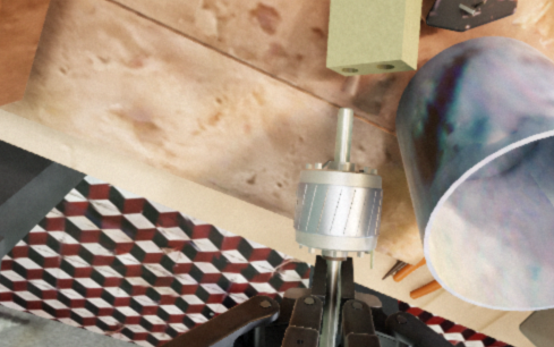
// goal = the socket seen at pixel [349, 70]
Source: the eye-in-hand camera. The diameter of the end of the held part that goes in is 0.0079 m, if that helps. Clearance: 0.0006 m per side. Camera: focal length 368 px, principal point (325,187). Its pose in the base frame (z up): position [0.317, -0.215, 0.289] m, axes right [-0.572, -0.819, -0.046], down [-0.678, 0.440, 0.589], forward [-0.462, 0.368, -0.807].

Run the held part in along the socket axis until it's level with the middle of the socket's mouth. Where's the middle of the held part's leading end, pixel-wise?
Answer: (348,73)

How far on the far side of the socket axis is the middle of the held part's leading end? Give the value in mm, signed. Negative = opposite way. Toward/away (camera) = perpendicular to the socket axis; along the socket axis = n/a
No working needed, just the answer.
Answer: 6.9

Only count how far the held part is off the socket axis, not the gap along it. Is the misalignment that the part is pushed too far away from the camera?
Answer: Yes

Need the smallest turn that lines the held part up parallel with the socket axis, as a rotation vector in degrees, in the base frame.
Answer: [-2, -4, 1]

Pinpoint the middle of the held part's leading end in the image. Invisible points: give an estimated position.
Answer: (346,109)

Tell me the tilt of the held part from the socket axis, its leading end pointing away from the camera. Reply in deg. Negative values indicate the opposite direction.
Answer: 4

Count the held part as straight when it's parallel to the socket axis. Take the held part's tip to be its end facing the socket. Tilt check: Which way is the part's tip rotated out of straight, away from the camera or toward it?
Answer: The tip is rotated 4° away from the camera.

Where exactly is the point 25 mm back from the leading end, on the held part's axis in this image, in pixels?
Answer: (342,157)

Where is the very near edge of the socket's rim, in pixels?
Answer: (349,67)

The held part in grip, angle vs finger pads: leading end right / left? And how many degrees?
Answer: 1 degree left

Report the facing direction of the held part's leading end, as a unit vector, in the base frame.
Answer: [0.62, -0.50, -0.60]

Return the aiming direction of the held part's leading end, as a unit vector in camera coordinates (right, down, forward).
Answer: [0.08, -1.00, 0.01]

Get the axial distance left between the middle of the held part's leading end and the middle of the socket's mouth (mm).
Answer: 18.3

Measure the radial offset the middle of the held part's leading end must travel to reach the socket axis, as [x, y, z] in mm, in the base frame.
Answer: [2.9, -2.3, 5.8]

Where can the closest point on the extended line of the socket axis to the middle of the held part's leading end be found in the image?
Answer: (346,107)

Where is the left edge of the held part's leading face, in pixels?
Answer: (338,108)
